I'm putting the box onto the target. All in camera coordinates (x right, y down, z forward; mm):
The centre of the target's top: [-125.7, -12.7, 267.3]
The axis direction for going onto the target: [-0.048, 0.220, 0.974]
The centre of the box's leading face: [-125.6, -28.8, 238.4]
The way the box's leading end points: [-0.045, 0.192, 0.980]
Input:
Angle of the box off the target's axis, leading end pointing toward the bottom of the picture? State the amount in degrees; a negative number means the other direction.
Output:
-2

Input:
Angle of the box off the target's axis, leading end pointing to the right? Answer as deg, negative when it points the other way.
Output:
0

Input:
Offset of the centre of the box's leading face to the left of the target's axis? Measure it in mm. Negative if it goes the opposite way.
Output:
1.5

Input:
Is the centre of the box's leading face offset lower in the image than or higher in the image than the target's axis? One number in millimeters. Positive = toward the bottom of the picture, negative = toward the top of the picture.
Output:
-9.4
